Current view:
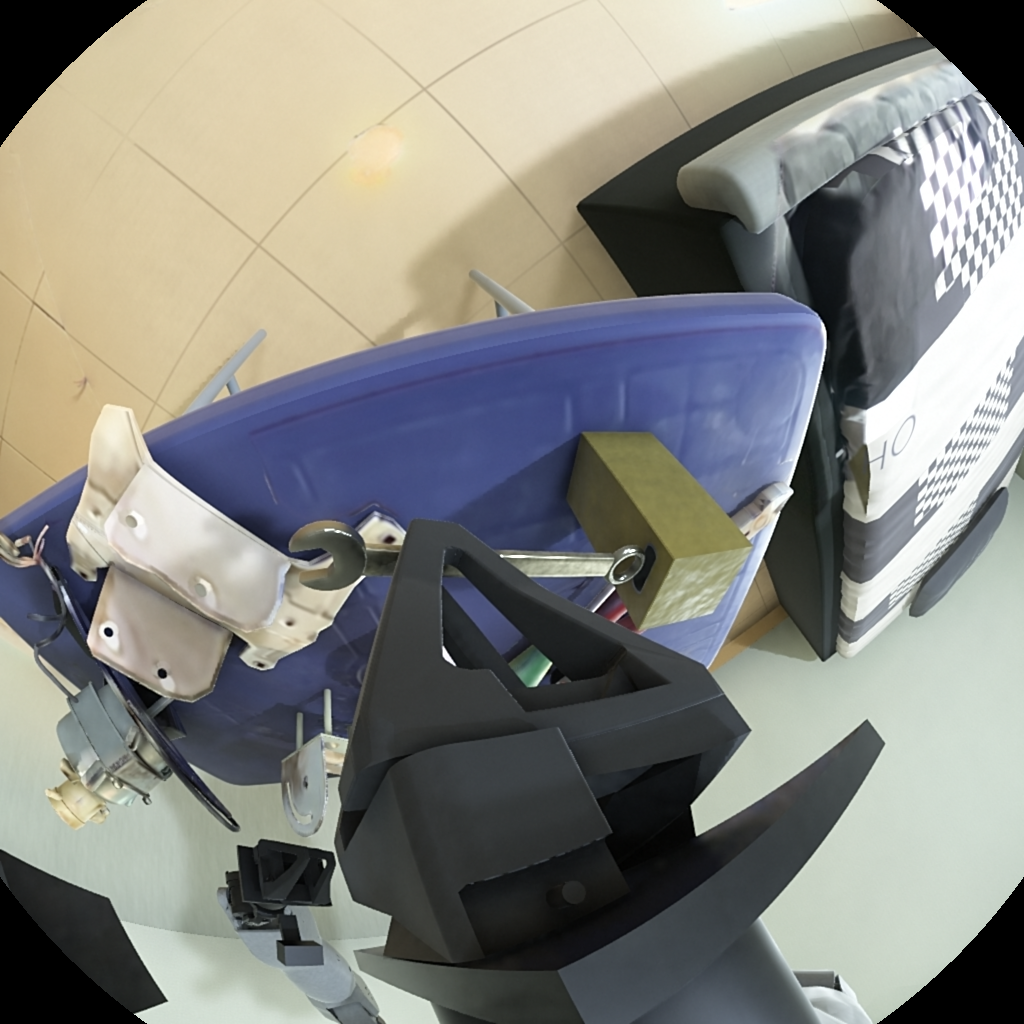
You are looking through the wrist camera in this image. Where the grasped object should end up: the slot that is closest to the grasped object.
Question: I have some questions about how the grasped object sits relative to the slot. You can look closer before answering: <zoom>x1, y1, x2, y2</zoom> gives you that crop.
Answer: <zoom>490, 470, 730, 710</zoom>
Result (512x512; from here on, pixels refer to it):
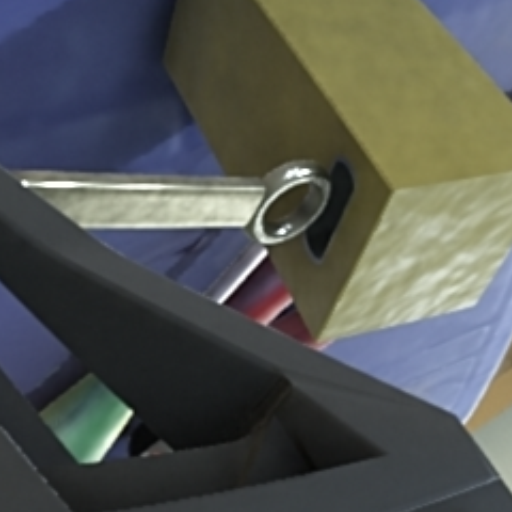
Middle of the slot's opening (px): (328, 210)
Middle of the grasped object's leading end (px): (322, 202)
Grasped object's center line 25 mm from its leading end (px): (217, 202)
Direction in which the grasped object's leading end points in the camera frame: [0.87, 0.07, 0.48]
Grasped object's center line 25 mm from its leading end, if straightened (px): (198, 219)
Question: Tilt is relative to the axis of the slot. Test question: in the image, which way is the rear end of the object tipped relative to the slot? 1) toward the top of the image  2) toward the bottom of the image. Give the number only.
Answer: 1
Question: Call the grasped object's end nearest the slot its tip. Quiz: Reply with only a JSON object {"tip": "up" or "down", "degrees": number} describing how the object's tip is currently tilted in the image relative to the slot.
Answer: {"tip": "down", "degrees": 5}
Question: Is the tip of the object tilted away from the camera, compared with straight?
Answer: Yes
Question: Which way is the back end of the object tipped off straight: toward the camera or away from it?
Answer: The back end is tipped toward the camera.
